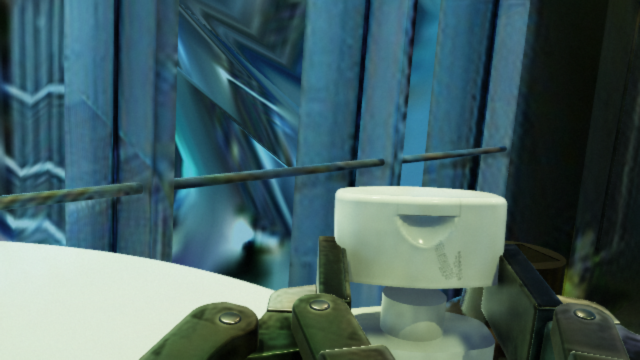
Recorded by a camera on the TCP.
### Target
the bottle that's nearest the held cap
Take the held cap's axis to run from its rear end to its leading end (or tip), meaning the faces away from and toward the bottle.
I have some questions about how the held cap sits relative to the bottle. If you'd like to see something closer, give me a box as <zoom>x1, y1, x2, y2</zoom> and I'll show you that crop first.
<zoom>300, 70, 550, 320</zoom>
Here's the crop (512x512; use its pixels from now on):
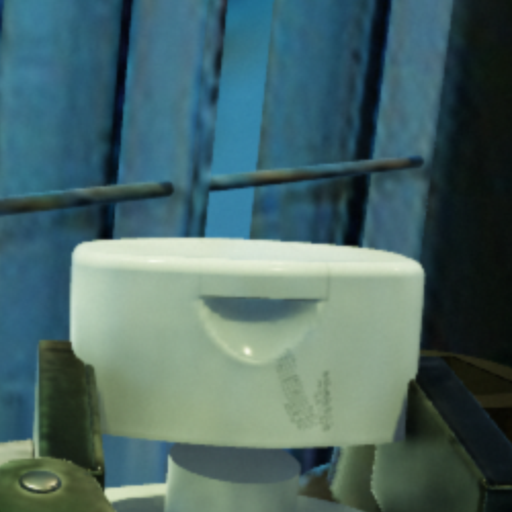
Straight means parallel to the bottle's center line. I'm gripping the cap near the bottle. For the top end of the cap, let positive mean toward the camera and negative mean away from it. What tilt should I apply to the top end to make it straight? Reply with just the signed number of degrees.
5
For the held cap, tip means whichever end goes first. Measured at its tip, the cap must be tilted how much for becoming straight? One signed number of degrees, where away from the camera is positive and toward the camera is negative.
+5°
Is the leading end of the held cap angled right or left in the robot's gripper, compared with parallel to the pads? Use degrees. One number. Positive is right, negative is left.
1
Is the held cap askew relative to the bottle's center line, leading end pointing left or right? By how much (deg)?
2° right
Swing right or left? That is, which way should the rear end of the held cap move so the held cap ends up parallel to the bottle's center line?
right
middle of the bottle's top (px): [234, 456]
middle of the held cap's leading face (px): [236, 418]
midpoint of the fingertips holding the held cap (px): [230, 411]
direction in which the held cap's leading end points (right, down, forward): [-0.03, 1.00, 0.09]
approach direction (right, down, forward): [-0.06, 0.98, 0.18]
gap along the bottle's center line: 6 mm
